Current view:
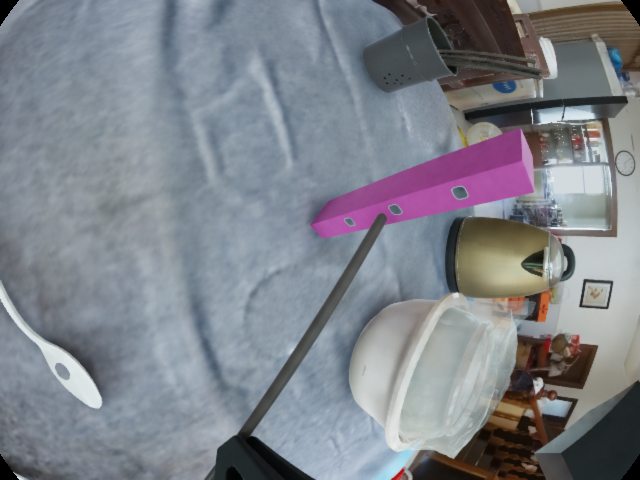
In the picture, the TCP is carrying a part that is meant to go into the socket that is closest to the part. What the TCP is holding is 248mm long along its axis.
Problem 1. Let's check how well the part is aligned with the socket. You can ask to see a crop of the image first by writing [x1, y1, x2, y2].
[350, 150, 450, 250]
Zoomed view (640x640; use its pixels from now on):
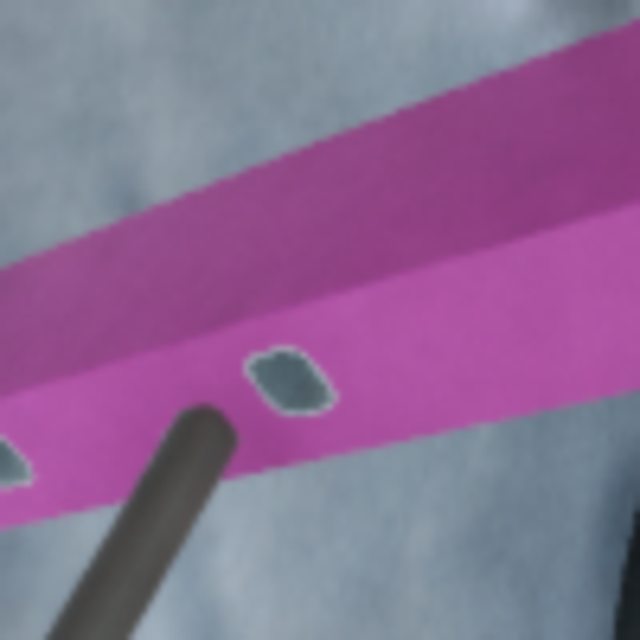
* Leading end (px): (211, 423)
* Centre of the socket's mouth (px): (290, 382)
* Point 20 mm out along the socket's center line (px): (207, 532)
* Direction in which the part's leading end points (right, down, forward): [0.52, -0.74, 0.43]
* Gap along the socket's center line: 10.9 mm
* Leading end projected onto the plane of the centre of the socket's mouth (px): (256, 345)
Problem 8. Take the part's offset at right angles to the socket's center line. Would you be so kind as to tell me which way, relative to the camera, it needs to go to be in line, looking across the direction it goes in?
Away from the camera
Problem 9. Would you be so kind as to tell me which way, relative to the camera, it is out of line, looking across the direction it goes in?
Toward the camera
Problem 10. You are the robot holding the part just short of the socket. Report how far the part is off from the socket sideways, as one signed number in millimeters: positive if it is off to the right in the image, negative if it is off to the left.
-4.6 mm
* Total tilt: 1 degree
